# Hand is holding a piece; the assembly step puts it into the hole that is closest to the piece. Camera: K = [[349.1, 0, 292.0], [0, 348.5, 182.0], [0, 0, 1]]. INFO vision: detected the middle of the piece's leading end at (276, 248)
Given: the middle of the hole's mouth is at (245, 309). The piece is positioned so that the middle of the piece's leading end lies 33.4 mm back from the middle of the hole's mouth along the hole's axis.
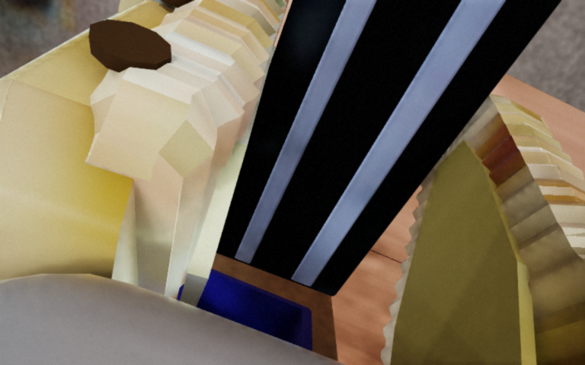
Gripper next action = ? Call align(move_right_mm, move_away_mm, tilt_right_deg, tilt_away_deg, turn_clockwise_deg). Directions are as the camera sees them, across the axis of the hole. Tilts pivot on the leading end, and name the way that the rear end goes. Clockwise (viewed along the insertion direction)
align(-0.2, -1.9, -1, 16, 1)
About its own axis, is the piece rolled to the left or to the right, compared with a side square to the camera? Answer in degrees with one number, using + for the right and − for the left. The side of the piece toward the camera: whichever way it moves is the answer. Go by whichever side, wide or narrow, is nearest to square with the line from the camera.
10
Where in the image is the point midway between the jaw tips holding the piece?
(370, 66)
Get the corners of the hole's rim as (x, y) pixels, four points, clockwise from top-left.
(198, 267), (302, 309), (301, 358), (175, 309)
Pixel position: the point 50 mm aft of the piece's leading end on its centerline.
(325, 156)
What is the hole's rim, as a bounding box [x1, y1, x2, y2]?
[175, 267, 302, 358]
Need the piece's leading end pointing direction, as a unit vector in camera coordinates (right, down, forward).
[-0.36, 0.75, 0.56]
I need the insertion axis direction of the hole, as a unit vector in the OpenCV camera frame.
[-0.41, 0.86, 0.31]
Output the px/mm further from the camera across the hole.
1.5
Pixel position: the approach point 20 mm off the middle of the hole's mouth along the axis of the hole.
(263, 275)
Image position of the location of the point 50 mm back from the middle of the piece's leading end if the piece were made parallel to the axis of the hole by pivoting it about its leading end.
(329, 144)
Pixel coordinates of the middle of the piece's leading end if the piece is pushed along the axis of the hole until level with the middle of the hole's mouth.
(247, 307)
